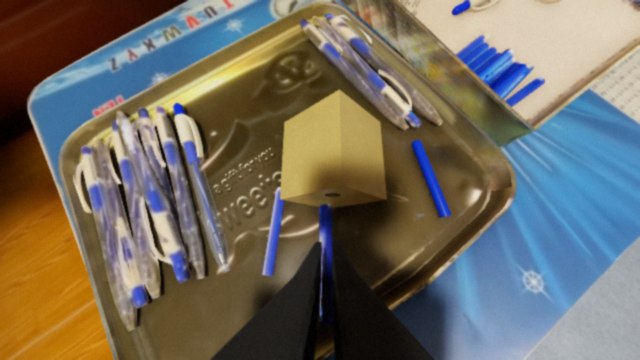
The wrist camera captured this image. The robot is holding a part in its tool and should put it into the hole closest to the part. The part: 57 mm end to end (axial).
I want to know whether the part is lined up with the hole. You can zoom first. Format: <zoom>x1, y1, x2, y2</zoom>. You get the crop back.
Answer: <zoom>270, 180, 370, 280</zoom>
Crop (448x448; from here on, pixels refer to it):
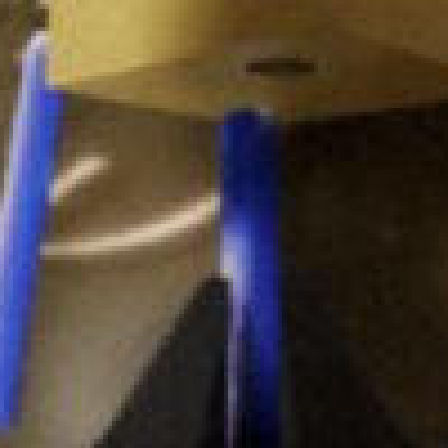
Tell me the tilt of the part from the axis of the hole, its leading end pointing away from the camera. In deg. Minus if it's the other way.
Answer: -9
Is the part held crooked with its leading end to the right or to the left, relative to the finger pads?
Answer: left
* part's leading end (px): (248, 107)
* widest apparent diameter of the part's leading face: 54 px
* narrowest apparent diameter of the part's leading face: 2 px
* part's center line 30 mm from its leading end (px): (250, 374)
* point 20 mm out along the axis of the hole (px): (283, 246)
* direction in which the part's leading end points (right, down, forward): [0.00, -0.99, 0.14]
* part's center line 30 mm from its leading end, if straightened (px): (249, 381)
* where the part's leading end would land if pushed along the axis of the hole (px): (248, 74)
